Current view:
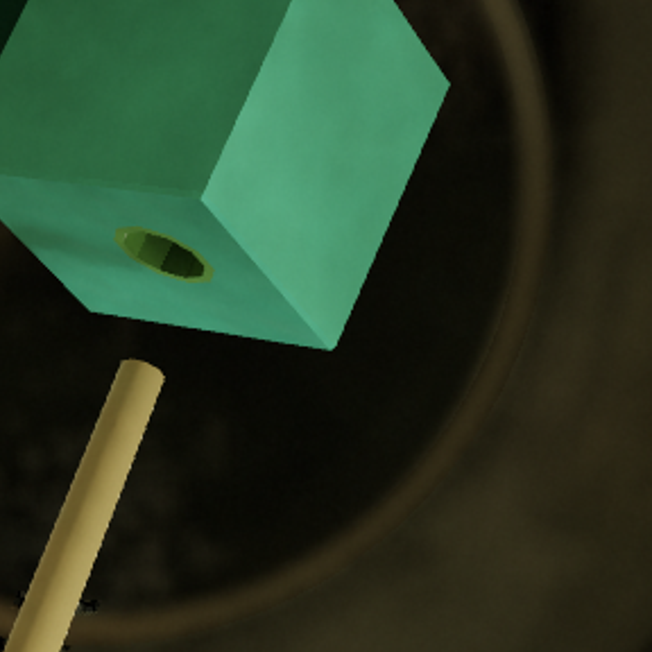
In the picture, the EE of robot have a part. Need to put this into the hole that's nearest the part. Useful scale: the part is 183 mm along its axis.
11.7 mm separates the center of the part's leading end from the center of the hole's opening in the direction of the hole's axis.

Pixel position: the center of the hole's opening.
(163, 255)
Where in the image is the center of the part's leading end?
(142, 372)
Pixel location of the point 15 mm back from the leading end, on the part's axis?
(87, 511)
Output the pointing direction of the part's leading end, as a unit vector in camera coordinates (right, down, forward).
[0.35, -0.86, 0.38]
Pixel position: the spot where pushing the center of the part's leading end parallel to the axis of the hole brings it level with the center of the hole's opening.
(191, 264)
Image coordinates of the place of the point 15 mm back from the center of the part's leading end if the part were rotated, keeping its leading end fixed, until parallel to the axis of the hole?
(77, 514)
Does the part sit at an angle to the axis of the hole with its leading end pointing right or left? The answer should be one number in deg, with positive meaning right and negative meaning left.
-3
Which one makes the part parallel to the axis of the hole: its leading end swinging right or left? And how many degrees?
3 degrees right
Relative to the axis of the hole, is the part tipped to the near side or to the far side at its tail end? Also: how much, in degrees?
8 degrees to the near side
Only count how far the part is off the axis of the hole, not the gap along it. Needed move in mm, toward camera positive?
-0.9 mm
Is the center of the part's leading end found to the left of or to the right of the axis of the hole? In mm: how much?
2.7 mm right
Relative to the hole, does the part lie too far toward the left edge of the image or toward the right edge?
It lies too far toward the right edge.
